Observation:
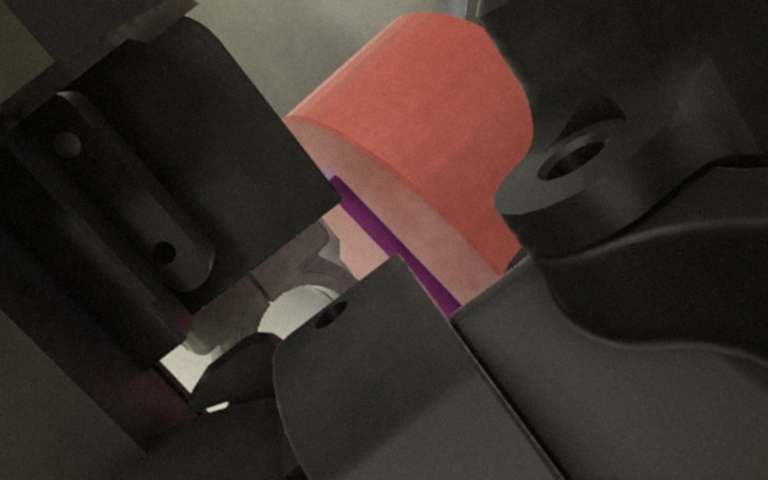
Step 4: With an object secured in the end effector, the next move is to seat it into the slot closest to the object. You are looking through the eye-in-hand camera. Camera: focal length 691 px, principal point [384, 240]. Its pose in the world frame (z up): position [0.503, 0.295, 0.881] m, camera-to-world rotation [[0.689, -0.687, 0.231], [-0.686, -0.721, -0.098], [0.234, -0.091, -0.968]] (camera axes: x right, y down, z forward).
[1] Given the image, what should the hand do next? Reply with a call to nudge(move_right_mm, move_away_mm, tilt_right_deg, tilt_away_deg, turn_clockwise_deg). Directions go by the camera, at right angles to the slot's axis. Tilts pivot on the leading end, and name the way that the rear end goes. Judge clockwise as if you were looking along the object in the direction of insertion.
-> nudge(5.6, -4.5, 0, 10, -14)

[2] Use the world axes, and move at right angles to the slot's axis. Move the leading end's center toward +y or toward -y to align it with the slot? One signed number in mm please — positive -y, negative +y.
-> 4.9

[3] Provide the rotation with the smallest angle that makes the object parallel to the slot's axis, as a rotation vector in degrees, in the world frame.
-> [0, -10, 2]

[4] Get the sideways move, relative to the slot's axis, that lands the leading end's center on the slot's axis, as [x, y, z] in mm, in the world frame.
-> [0.0, -4.9, 5.2]

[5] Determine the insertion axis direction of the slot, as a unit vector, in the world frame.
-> [1.00, 0.00, 0.00]

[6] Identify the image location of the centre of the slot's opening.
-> [409, 264]

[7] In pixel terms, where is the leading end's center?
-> [359, 280]

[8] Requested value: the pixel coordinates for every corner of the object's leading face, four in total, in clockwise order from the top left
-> [285, 202], [308, 197], [431, 357], [401, 351]

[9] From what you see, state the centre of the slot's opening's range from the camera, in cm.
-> 15.8 cm

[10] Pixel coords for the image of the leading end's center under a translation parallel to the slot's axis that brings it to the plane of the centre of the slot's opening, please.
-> [388, 250]
